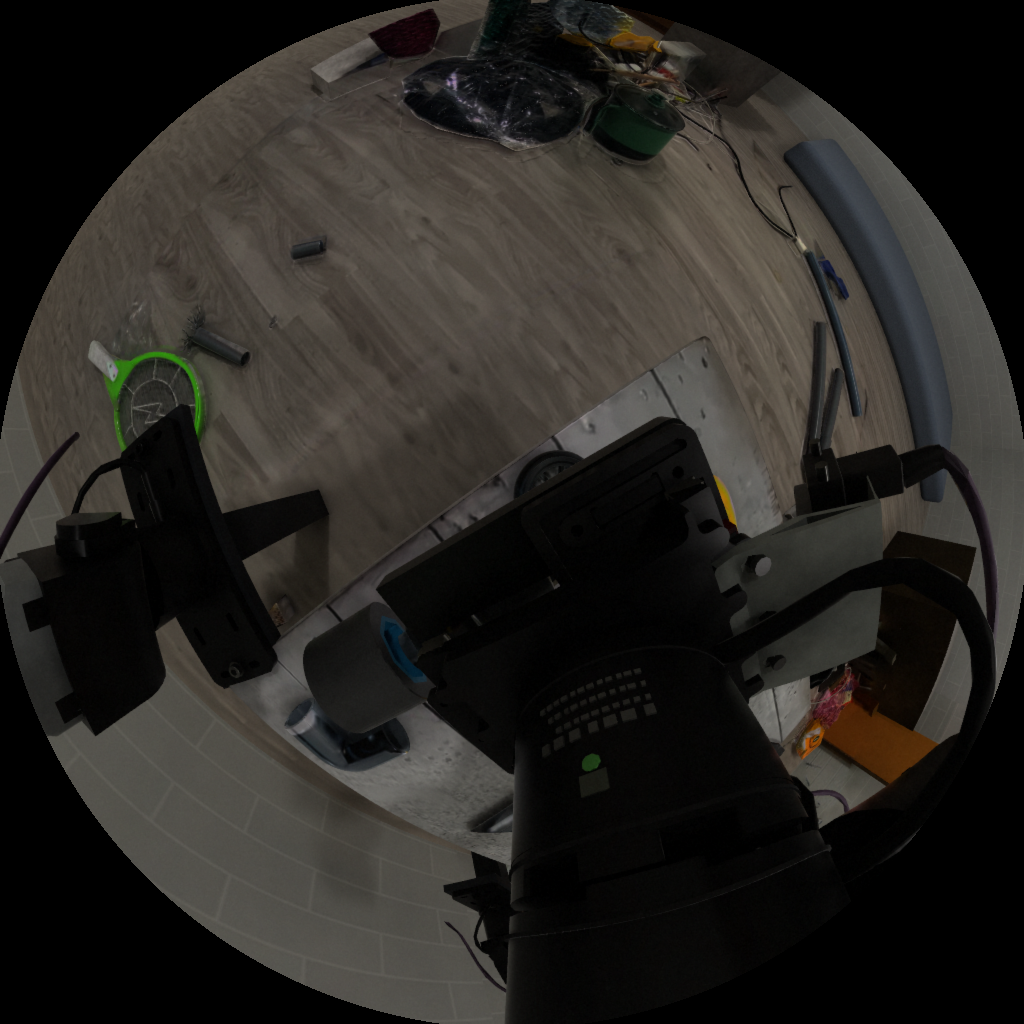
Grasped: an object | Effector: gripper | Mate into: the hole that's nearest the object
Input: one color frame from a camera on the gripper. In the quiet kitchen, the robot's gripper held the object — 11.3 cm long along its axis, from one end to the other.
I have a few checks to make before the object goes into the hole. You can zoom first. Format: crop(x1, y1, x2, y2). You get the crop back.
crop(330, 600, 470, 740)
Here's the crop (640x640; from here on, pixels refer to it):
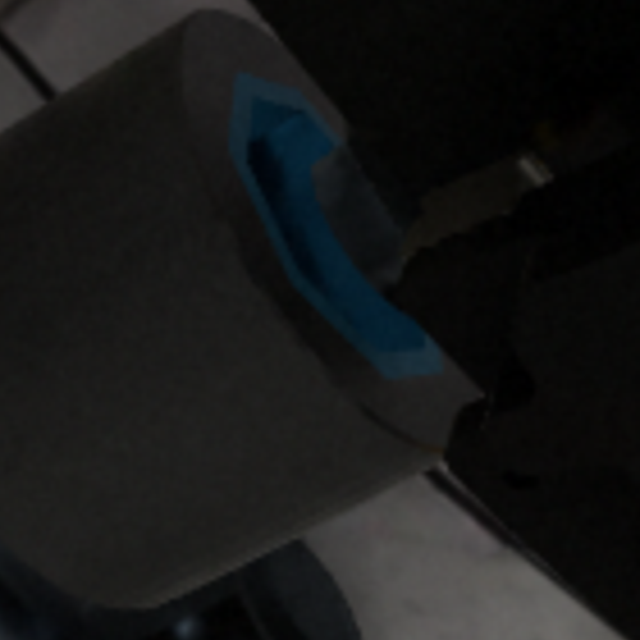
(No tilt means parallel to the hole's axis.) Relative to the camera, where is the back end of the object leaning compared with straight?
Away from the camera
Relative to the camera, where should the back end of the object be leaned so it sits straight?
Toward the camera
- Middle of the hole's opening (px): (338, 225)
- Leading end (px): (373, 241)
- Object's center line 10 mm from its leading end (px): (444, 190)
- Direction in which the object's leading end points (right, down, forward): [-0.79, 0.58, -0.17]
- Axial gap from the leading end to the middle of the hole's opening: 2 mm
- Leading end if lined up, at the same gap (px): (356, 215)
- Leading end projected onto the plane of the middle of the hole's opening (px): (355, 251)
